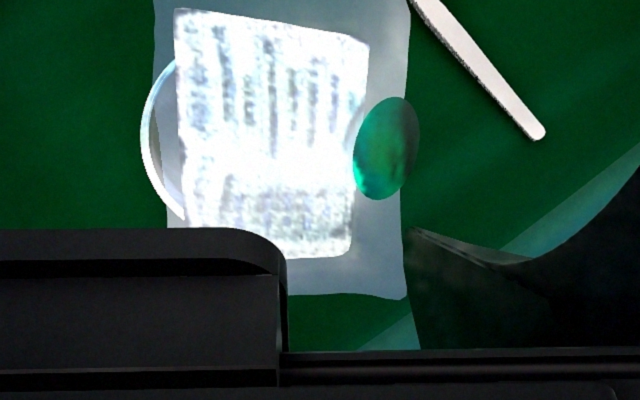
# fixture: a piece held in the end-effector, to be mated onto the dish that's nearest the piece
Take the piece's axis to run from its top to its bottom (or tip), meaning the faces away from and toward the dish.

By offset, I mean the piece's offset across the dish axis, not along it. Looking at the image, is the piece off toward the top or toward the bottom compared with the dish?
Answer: It's off toward the top of the image.
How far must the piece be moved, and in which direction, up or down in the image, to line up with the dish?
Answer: 1 mm down
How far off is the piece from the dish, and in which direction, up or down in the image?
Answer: 1 mm up
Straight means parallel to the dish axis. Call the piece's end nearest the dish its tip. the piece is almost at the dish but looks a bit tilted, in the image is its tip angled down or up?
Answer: its tip is angled up.
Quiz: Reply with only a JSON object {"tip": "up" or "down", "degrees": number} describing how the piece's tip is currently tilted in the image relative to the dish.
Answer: {"tip": "up", "degrees": 9}
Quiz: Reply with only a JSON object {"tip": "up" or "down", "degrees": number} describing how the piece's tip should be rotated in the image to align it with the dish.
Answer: {"tip": "down", "degrees": 9}
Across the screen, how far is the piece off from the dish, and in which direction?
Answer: 14 mm to the right
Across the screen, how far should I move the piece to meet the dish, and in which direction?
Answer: 14 mm to the left
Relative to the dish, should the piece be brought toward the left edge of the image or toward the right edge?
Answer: It should be brought toward the left edge.
